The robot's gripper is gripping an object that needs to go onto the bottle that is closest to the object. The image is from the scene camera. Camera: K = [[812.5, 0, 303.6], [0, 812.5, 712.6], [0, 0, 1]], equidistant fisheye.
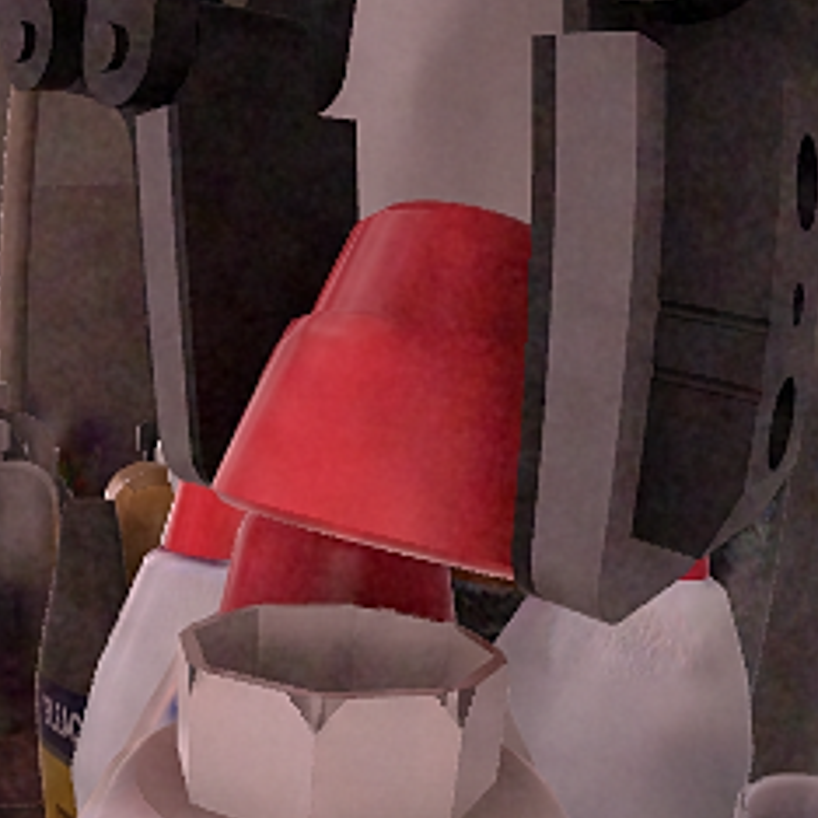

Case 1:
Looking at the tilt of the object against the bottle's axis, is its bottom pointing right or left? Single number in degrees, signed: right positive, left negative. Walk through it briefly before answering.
Bottom at (404,538)
20 mm back along its center line: (456,321)
If it were straight, that would be at (418,312)
The difference has a component of 39.7 px right
At about 11.61 px/mm, that's 39.7 / 11.61 = 3.4 mm
Its top leans asin(3.4 / 20) = 10° that way, so its bottom points left
Answer: -10

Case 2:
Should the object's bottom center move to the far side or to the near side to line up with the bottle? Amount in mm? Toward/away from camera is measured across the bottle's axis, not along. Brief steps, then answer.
Bottom at (404,538), bottle at (340,641)
Gap along the axis ≈ 8.2 mm
Pushed straight on, it lands at (398,627)
Its miss has a component of 18.0 px to the far side
Scale that way ≈ 3.08 px/mm
Offset = 18.0 / 3.08 = 5.8 mm
Answer: 5.8 mm to the near side

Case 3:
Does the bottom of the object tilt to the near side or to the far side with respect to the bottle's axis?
near side
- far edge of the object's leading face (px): (398,525)
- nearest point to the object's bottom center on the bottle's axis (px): (345,545)
